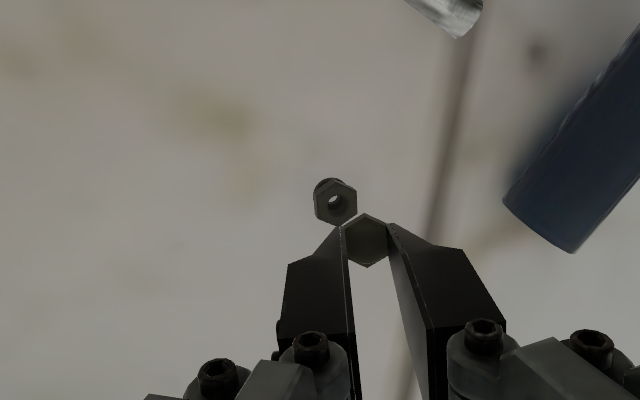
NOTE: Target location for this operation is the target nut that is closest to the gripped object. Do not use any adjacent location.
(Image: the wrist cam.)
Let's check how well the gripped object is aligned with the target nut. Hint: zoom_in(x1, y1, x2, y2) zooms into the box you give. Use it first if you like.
zoom_in(300, 170, 430, 300)
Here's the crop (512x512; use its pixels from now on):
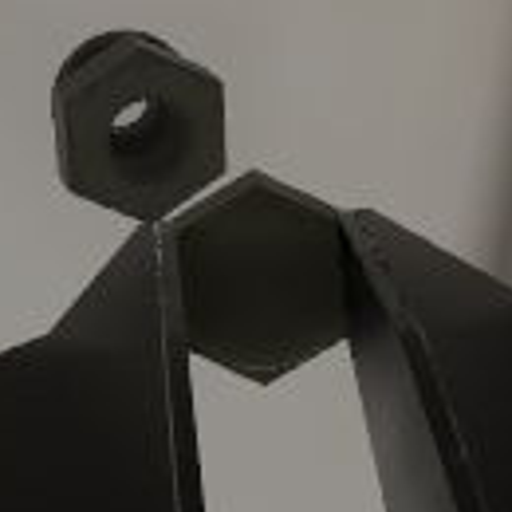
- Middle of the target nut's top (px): (149, 139)
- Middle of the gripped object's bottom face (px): (256, 265)
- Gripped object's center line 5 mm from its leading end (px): (262, 292)
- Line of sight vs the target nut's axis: 22 deg
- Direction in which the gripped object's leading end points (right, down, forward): [0.00, -0.30, 0.96]
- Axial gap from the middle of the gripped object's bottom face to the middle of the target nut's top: 30 mm
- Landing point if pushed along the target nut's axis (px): (149, 142)
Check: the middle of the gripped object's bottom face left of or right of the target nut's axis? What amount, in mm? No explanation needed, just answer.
0 mm
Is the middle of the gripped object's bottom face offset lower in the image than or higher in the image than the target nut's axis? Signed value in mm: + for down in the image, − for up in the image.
0
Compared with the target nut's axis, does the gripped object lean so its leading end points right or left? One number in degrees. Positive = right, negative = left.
+13
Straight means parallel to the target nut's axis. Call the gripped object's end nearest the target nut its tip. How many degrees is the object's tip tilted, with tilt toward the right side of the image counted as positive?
13°
